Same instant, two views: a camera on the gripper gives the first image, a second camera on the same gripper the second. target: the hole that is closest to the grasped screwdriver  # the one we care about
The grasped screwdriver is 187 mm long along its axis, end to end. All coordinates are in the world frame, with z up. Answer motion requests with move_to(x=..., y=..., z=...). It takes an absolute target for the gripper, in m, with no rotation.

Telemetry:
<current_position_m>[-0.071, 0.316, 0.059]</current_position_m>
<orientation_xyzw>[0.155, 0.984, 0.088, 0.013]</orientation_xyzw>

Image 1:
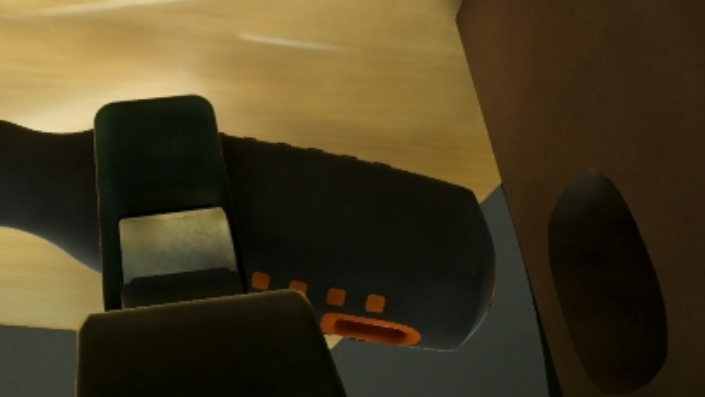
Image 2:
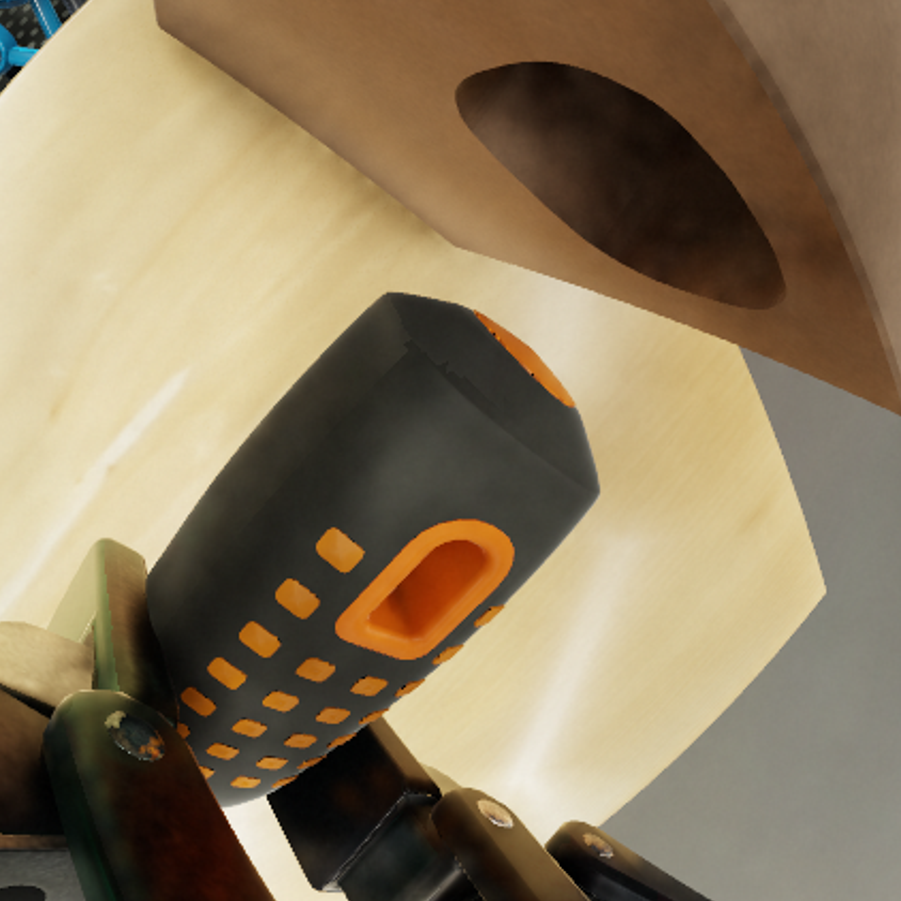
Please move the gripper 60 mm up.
move_to(x=-0.071, y=0.316, z=0.119)
